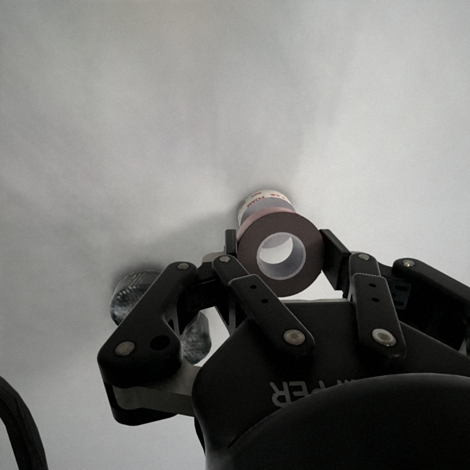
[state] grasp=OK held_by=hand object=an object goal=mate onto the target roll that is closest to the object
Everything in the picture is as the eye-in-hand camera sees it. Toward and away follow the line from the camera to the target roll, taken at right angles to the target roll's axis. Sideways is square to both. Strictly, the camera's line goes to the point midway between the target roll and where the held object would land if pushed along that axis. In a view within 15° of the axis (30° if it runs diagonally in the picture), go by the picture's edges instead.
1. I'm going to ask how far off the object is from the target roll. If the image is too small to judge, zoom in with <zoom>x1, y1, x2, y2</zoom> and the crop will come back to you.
<zoom>200, 190, 330, 320</zoom>
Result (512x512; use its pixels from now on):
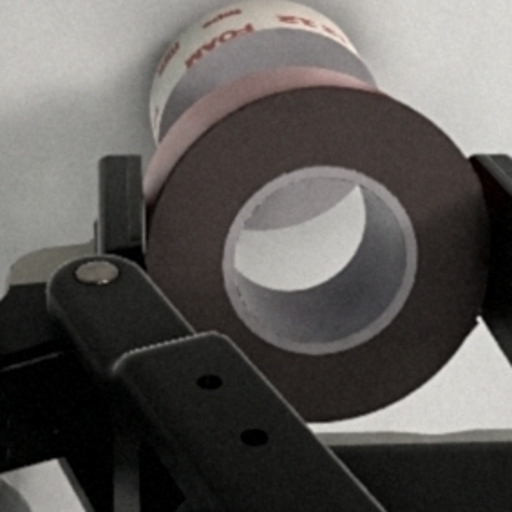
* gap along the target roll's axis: 34.6 mm
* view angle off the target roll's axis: 30°
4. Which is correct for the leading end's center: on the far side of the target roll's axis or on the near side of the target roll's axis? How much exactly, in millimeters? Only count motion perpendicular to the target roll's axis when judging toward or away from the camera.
near side, 2.7 mm
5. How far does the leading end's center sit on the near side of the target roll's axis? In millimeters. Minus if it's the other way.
2.7
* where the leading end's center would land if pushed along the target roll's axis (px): (254, 128)
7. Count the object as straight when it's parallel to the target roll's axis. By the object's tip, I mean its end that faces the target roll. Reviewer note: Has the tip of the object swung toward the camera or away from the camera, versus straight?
The tip has swung 18° away from the camera.
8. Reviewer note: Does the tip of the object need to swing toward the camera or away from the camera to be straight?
The tip needs to swing 18° toward the camera.
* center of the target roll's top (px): (271, 134)
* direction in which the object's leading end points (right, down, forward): [-0.03, -0.21, 0.98]
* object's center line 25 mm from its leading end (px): (321, 261)
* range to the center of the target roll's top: 21.9 cm
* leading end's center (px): (292, 220)
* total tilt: 18°
